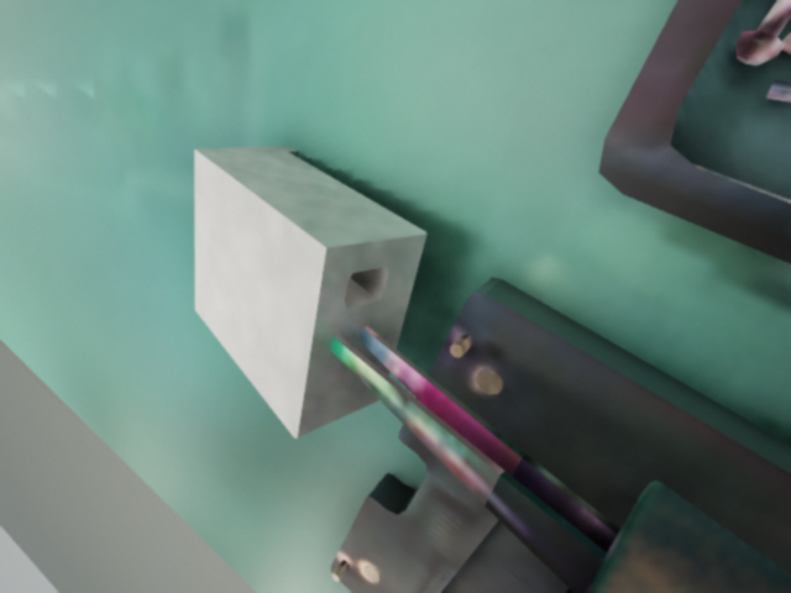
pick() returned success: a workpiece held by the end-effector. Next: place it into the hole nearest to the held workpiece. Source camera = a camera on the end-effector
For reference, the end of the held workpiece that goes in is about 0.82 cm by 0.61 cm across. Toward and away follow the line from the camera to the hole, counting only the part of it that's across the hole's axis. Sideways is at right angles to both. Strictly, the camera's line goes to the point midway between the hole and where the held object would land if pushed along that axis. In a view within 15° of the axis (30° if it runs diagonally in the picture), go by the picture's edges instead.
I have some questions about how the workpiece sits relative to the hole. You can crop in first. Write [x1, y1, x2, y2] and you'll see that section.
[280, 210, 520, 450]
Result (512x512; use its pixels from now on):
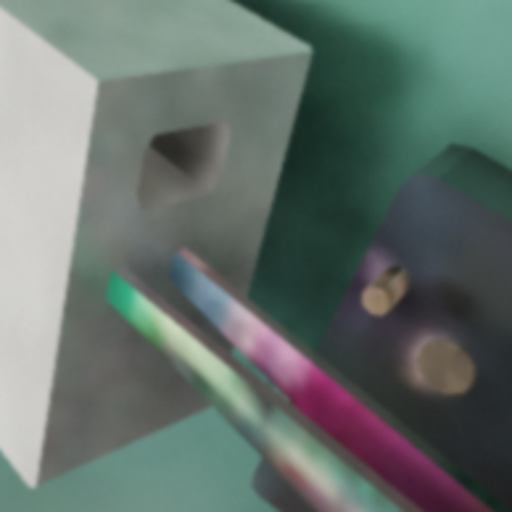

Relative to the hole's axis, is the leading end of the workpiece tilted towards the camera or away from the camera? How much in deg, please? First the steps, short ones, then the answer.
If it were straight, the workpiece would be seen about 53° from end-on
It's seen about 54° from end-on
Its rear end leans 54 - 53 = 1° away from the camera, so its leading end points towards the camera
Answer: towards, 1 deg

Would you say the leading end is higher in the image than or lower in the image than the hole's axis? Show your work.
Leading end at [146, 272], hole at [184, 166]
Gap along the axis ≈ 0.9 mm
Pushed straight in, it lands at [139, 266]
Its miss has a component of 105.8 px down in the image
Scale that way ≈ 11.38 px/mm
Offset = 105.8 / 11.38 = 9.3 mm
Answer: lower
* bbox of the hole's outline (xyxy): [133, 119, 234, 214]
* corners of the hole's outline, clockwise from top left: [147, 136], [234, 119], [217, 192], [133, 214]
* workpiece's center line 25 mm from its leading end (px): [349, 454]
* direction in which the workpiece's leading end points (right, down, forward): [-0.66, -0.49, 0.57]
